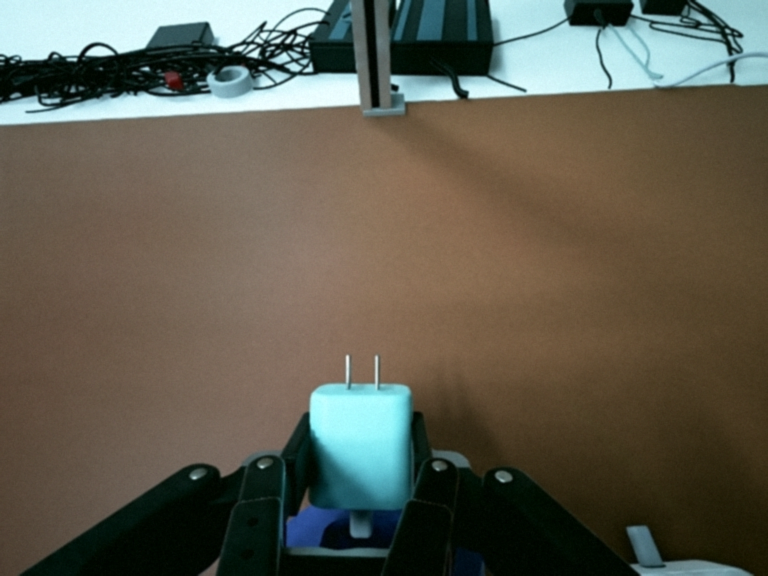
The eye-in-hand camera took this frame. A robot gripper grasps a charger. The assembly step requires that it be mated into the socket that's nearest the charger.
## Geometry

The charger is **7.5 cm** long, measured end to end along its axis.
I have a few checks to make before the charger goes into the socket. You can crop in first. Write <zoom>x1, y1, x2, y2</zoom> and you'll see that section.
<zoom>150, 196, 530, 576</zoom>
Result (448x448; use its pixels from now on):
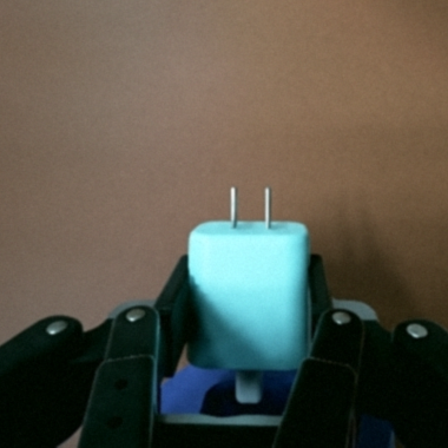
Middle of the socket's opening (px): (263, 403)
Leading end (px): (249, 400)
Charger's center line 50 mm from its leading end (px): (250, 254)
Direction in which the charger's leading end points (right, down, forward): [-0.01, 0.99, -0.11]
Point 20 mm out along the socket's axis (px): (260, 345)

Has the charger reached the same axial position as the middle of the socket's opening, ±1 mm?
Yes
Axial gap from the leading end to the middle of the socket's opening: 0.5 mm
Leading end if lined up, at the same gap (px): (263, 402)
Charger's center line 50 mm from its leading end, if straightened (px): (240, 257)
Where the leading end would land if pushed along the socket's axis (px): (249, 402)

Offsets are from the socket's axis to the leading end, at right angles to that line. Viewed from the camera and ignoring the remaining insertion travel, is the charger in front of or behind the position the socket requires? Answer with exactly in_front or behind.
behind

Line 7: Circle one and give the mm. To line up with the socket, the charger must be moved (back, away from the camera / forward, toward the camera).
Forward, toward the camera, 1.9 mm

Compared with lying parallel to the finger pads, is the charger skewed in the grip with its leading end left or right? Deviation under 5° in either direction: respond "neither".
neither

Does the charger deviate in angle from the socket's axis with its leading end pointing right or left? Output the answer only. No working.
Left

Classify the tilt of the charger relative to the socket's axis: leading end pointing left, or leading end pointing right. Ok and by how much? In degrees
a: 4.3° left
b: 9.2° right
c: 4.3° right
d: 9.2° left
a

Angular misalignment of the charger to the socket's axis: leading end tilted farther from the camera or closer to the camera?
Closer
